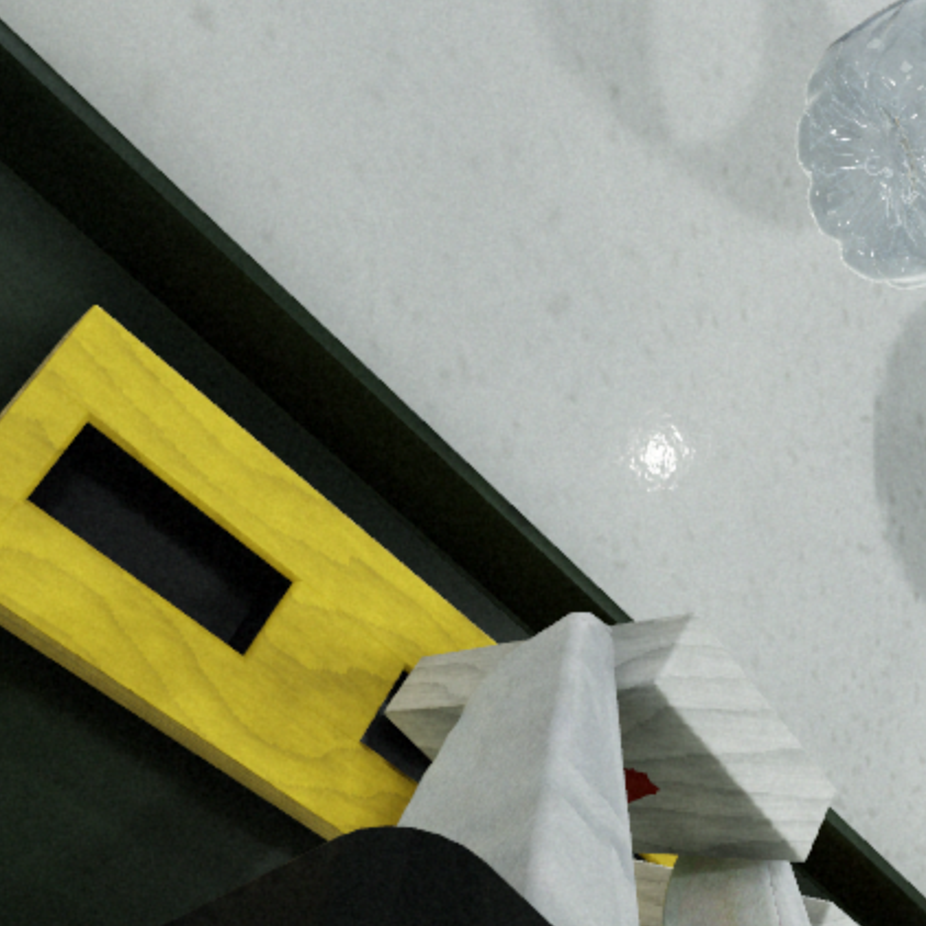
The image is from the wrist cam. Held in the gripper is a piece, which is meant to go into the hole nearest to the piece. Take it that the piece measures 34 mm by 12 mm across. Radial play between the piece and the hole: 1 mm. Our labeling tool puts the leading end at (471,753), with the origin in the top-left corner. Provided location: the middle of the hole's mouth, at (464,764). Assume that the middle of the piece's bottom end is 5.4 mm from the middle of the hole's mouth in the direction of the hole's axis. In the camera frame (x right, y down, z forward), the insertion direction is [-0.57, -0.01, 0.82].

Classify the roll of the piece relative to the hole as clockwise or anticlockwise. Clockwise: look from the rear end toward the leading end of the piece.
Clockwise
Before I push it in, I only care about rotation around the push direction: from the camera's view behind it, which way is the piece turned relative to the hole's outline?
Clockwise
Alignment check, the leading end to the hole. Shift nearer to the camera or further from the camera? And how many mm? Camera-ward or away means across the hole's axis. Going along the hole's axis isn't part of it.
2.3 mm further
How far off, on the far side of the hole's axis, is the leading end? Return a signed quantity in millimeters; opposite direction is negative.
-2.3
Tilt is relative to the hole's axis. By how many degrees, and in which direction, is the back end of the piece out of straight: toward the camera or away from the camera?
4°, away from the camera
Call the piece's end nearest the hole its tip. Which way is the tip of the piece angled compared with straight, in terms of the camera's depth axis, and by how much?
Toward the camera, 4°
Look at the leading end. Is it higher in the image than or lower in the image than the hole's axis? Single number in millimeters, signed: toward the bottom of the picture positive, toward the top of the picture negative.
-1.9
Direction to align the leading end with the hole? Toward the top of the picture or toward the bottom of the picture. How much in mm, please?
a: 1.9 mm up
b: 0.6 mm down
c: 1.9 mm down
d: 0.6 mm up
c
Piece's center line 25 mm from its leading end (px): (579,749)
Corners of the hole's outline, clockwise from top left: (406,665), (558,785), (519,858), (359,741)
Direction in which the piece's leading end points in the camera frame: [-0.64, 0.08, 0.77]
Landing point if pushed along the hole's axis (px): (453,751)
